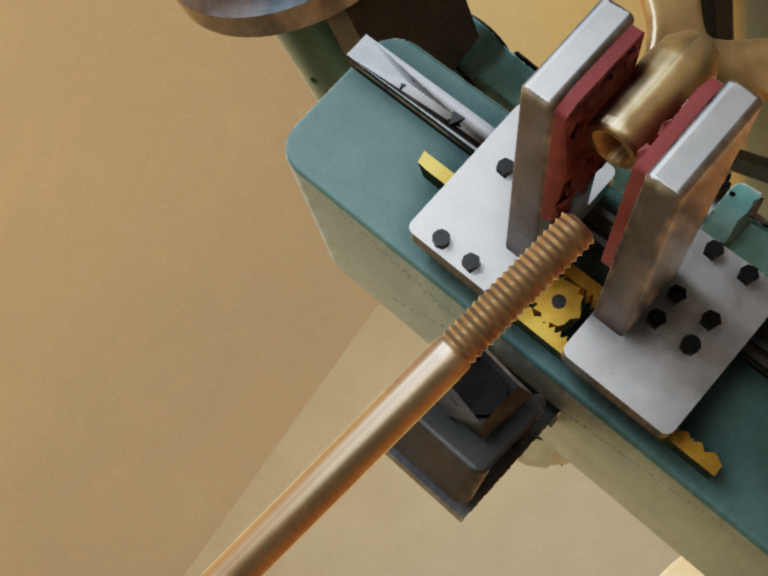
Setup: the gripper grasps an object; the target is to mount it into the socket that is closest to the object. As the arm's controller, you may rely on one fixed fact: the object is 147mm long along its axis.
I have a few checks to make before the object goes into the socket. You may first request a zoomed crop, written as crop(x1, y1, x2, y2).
crop(408, 60, 768, 420)
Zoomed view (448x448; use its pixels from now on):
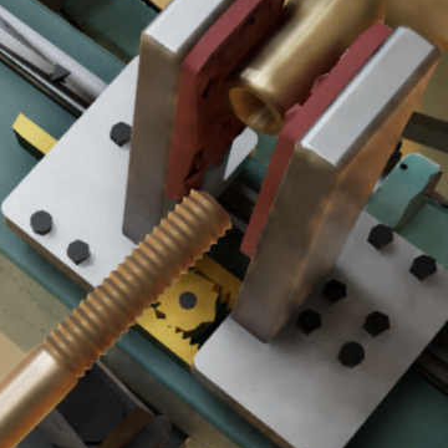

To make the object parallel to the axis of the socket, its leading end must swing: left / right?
left

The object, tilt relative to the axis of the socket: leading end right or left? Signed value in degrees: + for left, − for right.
-4

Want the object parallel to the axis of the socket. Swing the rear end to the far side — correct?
no

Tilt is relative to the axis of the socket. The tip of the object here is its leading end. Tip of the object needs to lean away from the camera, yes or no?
Yes

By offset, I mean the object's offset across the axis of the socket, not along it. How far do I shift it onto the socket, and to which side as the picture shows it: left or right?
4.1 mm to the left

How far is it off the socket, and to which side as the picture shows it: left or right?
4.1 mm to the right

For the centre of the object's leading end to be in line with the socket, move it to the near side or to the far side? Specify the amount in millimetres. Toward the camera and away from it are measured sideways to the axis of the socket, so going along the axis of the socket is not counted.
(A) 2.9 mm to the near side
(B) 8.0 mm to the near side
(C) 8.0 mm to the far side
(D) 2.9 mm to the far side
A

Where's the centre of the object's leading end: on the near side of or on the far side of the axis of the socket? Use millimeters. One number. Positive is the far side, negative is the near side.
2.9

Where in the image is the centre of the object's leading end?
[216, 203]

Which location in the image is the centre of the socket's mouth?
[252, 108]

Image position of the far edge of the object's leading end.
[214, 206]

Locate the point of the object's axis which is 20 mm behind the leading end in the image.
[93, 327]

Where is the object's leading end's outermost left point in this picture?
[196, 184]

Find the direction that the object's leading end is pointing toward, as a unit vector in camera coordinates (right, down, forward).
[0.70, -0.71, -0.08]

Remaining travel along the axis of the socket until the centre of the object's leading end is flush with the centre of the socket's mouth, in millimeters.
10.4 mm

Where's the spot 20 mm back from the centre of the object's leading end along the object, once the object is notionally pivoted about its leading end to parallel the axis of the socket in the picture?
[103, 332]

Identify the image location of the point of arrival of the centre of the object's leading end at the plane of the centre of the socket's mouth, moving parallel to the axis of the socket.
[272, 139]
